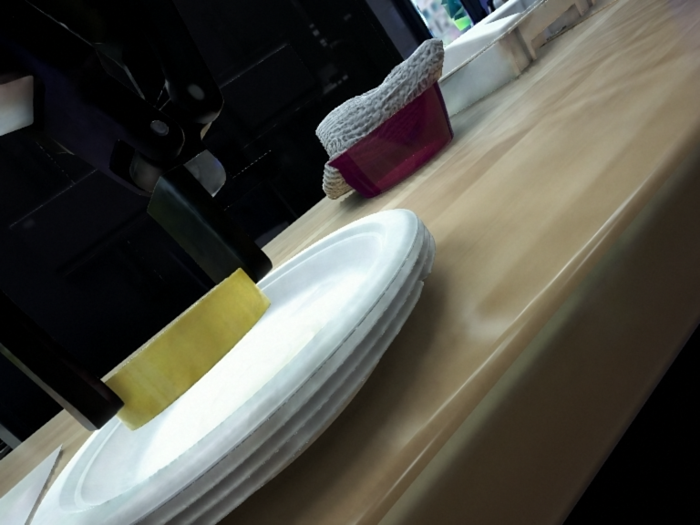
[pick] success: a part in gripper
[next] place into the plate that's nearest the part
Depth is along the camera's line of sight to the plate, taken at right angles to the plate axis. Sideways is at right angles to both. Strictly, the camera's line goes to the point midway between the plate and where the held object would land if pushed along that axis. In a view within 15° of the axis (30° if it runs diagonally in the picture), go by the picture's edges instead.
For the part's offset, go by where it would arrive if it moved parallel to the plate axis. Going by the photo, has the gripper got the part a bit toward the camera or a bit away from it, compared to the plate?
A bit toward the camera, 38 mm.
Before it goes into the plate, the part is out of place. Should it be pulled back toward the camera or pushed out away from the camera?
Pushed out
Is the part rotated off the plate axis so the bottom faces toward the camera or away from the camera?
toward
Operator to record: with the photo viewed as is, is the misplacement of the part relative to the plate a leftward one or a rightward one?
Leftward
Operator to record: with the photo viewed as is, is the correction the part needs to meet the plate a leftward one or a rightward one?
Rightward
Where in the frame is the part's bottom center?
[205, 359]
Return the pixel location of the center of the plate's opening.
[236, 334]
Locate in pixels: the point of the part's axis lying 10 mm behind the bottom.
[179, 332]
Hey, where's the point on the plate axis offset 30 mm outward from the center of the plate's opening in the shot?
[179, 271]
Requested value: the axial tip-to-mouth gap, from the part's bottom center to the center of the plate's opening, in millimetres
8 mm
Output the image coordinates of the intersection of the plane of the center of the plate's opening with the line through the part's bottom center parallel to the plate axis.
[225, 381]
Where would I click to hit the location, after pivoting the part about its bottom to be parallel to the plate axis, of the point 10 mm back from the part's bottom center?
[179, 332]
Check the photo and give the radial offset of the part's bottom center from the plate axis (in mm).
40 mm
